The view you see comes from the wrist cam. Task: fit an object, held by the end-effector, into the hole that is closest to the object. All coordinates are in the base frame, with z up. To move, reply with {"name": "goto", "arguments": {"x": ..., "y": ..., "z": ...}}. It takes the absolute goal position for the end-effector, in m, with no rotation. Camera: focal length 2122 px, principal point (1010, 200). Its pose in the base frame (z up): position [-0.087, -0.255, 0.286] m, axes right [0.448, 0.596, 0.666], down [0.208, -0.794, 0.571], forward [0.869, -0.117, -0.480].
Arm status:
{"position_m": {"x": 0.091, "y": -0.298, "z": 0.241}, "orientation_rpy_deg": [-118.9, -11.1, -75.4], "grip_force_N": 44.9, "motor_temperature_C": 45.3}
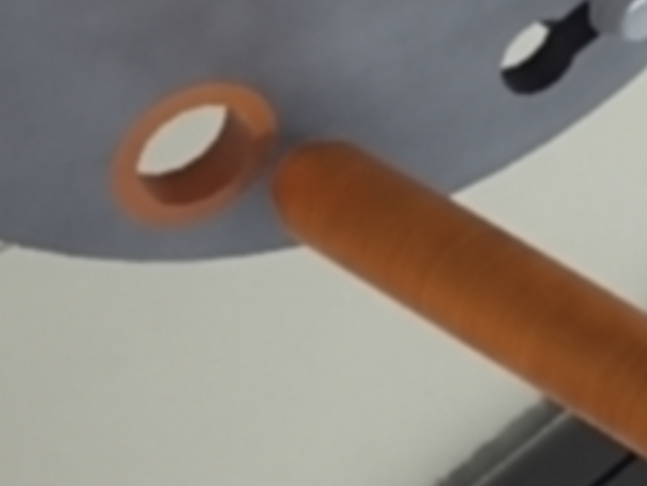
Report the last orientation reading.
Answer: [-118.9, -11.1, -75.4]
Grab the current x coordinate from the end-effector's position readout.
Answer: 0.091 m
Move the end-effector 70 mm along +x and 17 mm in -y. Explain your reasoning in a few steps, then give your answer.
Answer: Now at {"x": 0.091, "y": -0.298, "z": 0.241}
Move by {"x": 0.070, "y": -0.017, "z": 0.000}
x: 0.091 + 0.070 = 0.161
y: -0.298 - 0.017 = -0.315
z: 0.241 + 0.000 = 0.241
Answer: {"name": "goto", "arguments": {"x": 0.161, "y": -0.315, "z": 0.241}}
